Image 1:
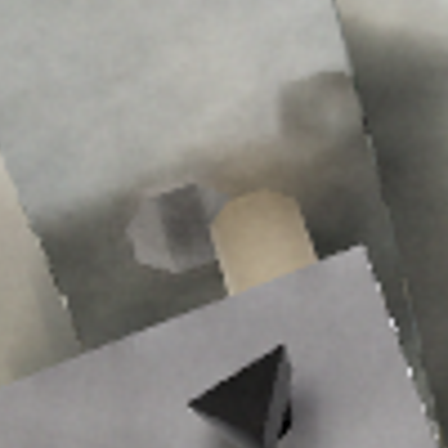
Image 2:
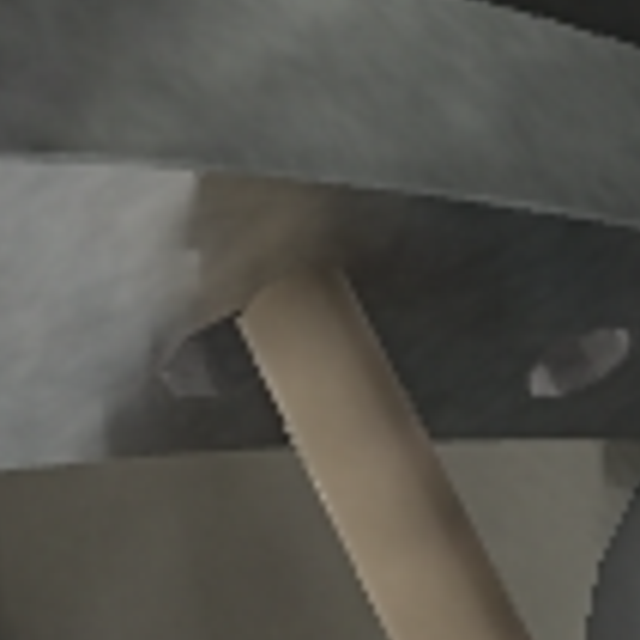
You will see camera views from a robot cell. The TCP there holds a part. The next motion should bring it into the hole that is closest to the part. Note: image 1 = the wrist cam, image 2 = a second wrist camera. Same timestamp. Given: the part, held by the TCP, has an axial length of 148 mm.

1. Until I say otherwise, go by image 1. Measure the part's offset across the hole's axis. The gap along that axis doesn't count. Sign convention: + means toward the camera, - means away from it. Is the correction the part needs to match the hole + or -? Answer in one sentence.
The correction is +.
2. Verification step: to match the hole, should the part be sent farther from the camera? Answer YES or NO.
NO
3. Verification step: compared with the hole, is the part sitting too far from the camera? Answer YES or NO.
YES
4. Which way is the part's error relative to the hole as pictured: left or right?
Right
